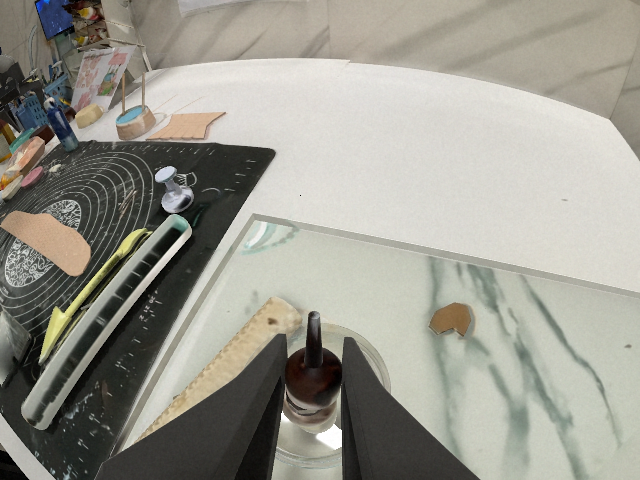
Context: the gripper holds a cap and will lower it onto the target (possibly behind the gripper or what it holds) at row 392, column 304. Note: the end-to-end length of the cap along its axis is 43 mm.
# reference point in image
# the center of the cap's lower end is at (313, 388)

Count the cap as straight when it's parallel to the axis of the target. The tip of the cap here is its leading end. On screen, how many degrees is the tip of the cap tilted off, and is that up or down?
17°, down
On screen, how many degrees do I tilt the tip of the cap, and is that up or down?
17°, up
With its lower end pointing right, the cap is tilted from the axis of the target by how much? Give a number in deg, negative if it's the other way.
-4
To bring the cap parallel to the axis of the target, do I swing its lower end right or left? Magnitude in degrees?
right, 4°
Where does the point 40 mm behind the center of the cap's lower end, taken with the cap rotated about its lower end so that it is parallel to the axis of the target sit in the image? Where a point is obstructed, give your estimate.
(301, 356)
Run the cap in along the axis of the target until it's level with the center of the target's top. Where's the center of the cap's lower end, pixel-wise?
(314, 391)
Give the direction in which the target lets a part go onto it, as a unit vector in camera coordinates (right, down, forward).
[0.06, 0.63, 0.77]
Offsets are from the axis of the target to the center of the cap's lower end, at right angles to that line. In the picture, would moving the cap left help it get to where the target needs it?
Yes
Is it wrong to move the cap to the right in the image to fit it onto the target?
Yes
